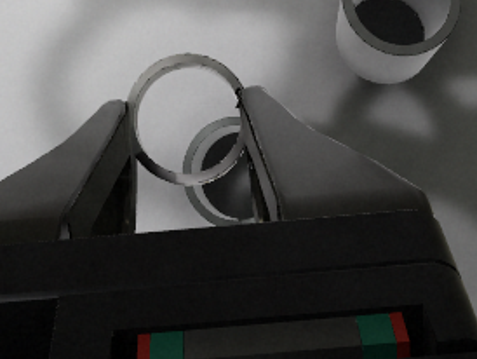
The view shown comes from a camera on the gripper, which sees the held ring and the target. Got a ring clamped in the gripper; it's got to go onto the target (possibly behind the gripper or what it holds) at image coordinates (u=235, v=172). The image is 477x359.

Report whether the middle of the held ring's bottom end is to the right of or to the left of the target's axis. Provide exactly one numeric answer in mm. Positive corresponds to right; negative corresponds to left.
-7.5
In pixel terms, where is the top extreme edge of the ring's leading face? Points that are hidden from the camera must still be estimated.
(189, 58)
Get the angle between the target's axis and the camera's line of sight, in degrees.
5 degrees
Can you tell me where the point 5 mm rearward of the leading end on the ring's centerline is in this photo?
(187, 118)
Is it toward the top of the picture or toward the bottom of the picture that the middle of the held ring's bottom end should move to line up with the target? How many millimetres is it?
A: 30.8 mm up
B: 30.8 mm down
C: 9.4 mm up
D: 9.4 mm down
D
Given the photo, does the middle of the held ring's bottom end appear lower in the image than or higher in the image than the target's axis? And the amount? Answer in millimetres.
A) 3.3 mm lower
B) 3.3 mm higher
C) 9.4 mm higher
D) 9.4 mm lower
C
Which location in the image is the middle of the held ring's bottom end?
(189, 120)
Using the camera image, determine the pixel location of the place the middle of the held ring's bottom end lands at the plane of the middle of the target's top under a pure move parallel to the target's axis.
(204, 131)
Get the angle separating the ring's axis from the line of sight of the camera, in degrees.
6 degrees
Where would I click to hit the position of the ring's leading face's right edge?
(250, 120)
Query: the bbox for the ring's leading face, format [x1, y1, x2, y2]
[128, 58, 250, 185]
